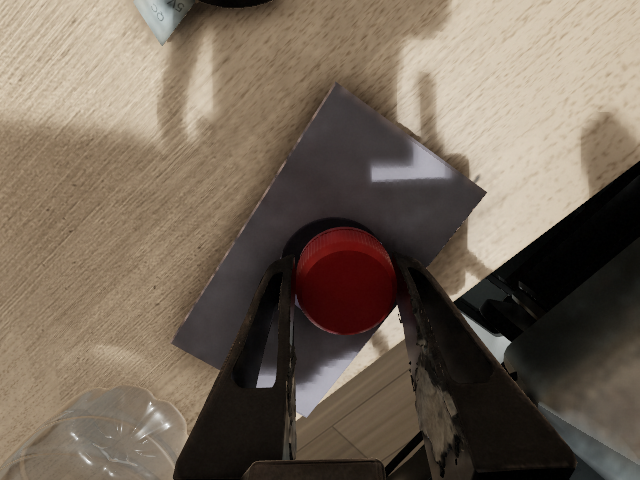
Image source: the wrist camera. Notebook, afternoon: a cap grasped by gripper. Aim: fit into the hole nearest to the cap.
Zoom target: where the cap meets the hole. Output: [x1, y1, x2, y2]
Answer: [220, 160, 430, 370]
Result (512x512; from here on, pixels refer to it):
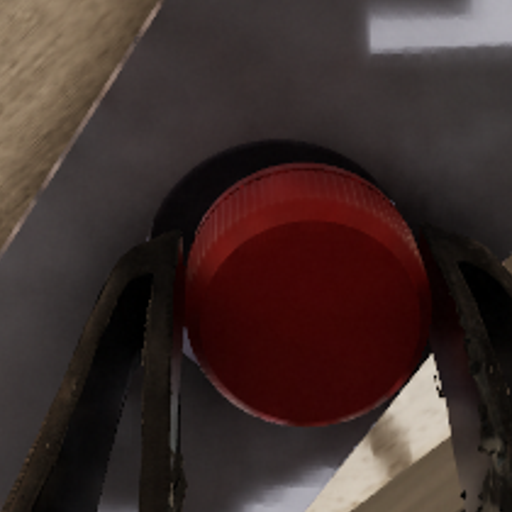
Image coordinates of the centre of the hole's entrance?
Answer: (276, 268)
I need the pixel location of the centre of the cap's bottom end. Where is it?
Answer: (301, 271)
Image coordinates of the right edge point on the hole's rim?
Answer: (409, 251)
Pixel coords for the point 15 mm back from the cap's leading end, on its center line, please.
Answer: (309, 317)
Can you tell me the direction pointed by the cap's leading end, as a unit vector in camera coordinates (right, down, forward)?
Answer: [0.00, -0.29, 0.96]
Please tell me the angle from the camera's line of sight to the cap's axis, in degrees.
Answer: 22°
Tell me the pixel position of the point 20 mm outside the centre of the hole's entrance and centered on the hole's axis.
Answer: (283, 331)
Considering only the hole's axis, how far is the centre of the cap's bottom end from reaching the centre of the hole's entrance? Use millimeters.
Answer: 1.5 mm
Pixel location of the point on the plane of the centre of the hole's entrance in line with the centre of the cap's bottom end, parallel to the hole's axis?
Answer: (300, 267)
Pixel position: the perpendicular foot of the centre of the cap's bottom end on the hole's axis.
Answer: (277, 272)
